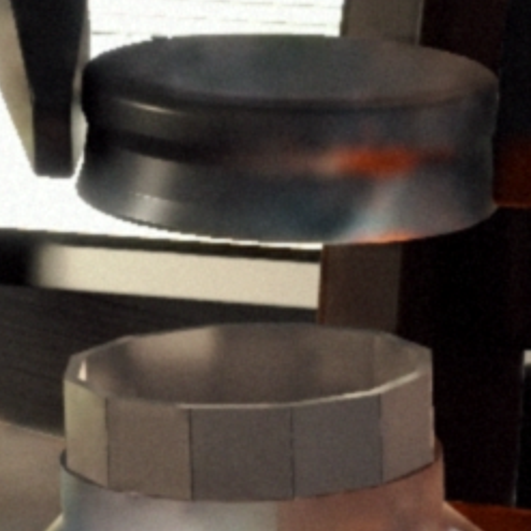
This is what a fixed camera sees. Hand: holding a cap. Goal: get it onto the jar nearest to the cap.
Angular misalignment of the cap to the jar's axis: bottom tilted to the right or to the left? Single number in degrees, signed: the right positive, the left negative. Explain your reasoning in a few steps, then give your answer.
Bottom at (285, 196)
10 mm back along its center line: (289, 98)
If it were straight, that would be at (283, 98)
The difference has a component of 6.5 px to the right
At about 10.1 px/mm, that's 6.5 / 10.1 = 0.6 mm
Its tail end leans asin(0.6 / 10) = 3° that way, so its bottom points to the left
So: -3
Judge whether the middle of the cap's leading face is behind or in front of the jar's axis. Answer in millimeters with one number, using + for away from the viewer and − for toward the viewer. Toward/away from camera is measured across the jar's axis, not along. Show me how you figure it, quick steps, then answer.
Bottom at (285, 196), jar at (248, 363)
Gap along the axis ≈ 12.3 mm
Pushed straight on, it lands at (289, 317)
Its miss has a component of 45.4 px away from the viewer
Scale that way ≈ 2.3 px/mm
Offset = 45.4 / 2.3 = 19.7 mm
So: 19.7
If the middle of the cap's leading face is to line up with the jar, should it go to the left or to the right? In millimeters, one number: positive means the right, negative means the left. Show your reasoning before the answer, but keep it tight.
Bottom at (285, 196), jar at (248, 363)
Gap along the axis ≈ 12.3 mm
Pushed straight on, it lands at (289, 317)
Its miss has a component of 41.9 px to the right
Scale that way ≈ 10.19 px/mm
Offset = 41.9 / 10.19 = 4.1 mm
So: -4.1
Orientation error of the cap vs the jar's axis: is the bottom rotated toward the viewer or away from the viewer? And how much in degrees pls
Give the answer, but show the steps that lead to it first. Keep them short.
Bottom at (285, 196)
10 mm back along its center line: (289, 98)
If it were straight, that would be at (283, 98)
The difference has a component of 0.4 px toward the viewer
At about 1.76 px/mm, that's 0.4 / 1.76 = 0.2 mm
Its tail end leans asin(0.2 / 10) = 1° that way, so its bottom points away from the viewer
So: 1° away
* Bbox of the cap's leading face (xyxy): [75, 152, 498, 245]
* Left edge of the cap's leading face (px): (74, 190)
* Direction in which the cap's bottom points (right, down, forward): [-0.01, 0.97, 0.26]
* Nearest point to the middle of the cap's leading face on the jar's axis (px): (244, 238)
